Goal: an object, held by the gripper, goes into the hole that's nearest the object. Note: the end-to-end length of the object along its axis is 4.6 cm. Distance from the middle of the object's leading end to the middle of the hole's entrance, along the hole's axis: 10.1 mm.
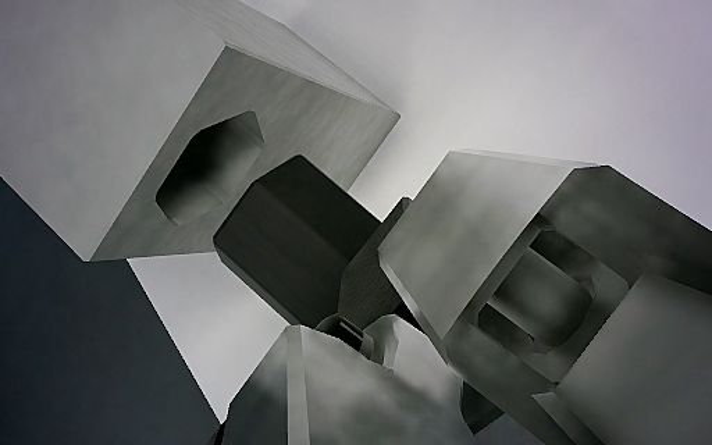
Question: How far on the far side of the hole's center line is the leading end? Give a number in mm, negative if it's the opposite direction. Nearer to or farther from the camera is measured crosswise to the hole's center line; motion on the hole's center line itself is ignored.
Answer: 0.1
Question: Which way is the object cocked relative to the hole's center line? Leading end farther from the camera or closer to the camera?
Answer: closer
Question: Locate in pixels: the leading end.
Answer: (257, 205)
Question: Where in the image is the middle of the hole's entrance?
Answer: (213, 169)
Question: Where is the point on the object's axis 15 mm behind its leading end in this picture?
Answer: (326, 266)
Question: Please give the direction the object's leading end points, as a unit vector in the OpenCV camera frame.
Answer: [-0.75, -0.64, 0.17]
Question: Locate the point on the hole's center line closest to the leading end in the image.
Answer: (255, 207)
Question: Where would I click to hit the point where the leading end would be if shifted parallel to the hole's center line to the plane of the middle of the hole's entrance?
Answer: (215, 168)
